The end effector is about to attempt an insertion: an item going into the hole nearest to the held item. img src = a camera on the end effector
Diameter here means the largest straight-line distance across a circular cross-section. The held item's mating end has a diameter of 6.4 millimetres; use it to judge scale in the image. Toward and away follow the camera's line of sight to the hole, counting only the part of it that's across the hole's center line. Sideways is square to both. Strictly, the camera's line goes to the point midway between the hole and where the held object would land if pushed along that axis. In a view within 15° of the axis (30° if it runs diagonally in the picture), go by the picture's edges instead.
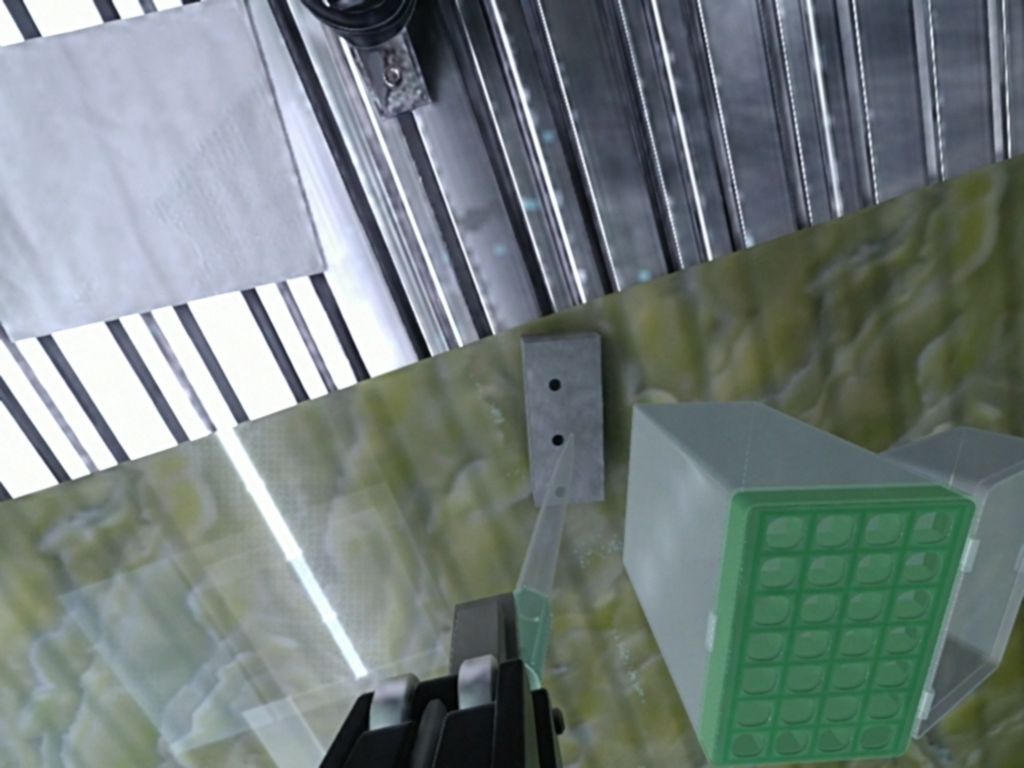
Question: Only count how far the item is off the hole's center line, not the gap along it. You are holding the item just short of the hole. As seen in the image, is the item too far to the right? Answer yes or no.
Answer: Yes

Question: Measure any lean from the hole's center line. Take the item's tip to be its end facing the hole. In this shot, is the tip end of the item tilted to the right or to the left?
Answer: It's tilted to the right.

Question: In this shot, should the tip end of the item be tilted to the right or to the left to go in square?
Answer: It should be tilted to the left.
